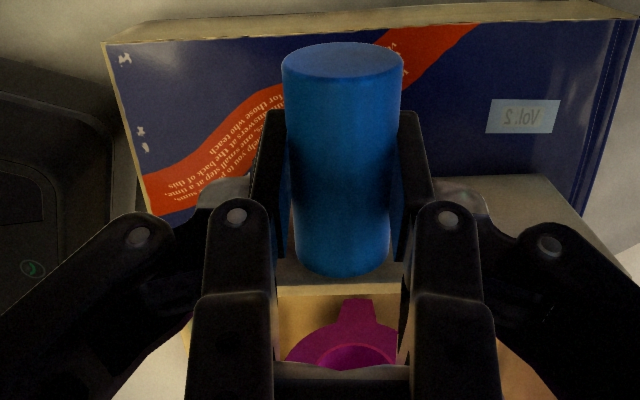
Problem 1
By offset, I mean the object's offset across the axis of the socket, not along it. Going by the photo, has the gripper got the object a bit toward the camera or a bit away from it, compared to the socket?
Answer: A bit away from the camera, 2.3 mm.

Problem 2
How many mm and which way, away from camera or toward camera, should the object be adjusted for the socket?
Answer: 2.3 mm toward the camera.

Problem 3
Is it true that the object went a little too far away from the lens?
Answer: Yes

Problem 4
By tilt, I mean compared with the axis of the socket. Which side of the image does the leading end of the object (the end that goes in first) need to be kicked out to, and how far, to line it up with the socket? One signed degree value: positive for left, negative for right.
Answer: -4°

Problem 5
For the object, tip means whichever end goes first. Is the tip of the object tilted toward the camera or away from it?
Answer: away

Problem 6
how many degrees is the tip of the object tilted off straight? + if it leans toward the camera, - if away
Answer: -3°

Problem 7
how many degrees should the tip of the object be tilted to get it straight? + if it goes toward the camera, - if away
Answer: +3°
